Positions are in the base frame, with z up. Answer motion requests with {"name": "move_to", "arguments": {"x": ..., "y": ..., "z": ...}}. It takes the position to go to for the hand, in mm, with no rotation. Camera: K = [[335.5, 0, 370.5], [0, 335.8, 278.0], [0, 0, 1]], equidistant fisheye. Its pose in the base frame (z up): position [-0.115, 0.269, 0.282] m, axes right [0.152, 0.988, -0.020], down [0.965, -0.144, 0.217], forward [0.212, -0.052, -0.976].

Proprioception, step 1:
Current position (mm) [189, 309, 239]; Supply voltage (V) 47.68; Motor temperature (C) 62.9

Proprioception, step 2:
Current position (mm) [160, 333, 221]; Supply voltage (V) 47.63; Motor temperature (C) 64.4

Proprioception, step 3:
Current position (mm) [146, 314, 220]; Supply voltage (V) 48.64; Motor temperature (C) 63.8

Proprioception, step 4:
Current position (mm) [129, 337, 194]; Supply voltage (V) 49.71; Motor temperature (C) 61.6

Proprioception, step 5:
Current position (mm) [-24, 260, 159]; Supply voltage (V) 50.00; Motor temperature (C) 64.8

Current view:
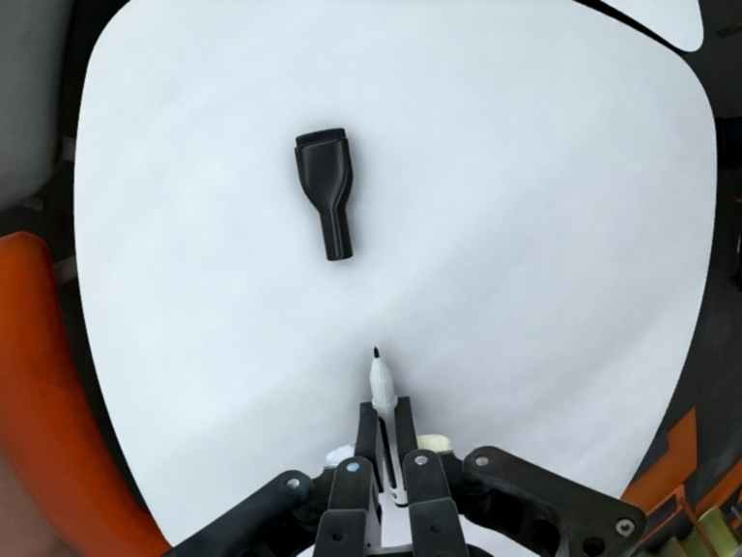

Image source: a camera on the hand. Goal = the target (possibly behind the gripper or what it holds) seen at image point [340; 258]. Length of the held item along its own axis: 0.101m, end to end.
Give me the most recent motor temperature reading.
64.8 C
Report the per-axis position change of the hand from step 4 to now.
[-153, -77, -35]
